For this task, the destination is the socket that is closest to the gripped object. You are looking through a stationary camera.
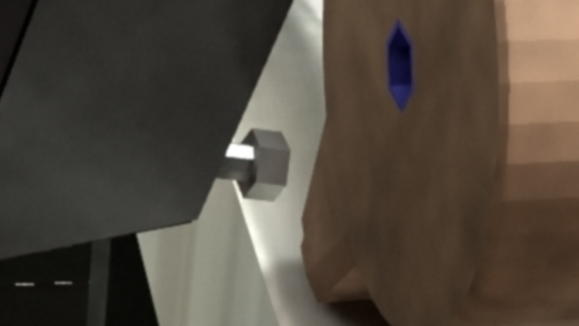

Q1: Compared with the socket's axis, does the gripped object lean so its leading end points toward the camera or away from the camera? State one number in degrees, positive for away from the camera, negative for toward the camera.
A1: 6
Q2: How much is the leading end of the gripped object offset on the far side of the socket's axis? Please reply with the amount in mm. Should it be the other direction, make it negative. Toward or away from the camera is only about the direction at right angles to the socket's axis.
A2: -5.7
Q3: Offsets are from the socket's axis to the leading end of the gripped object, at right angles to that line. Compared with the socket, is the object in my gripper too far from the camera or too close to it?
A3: It's too close to the camera.
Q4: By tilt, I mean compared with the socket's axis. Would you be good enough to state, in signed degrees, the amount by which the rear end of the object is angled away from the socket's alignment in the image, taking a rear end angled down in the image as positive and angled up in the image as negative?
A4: -9°
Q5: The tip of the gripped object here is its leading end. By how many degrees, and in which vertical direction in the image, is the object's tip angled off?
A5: 9° down
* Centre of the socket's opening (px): (399, 66)
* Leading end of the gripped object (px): (277, 166)
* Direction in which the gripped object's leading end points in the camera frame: [0.91, 0.11, 0.40]
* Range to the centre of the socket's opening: 16.6 cm
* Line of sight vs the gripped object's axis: 69°
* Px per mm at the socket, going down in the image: 12.9
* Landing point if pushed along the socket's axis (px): (428, 159)
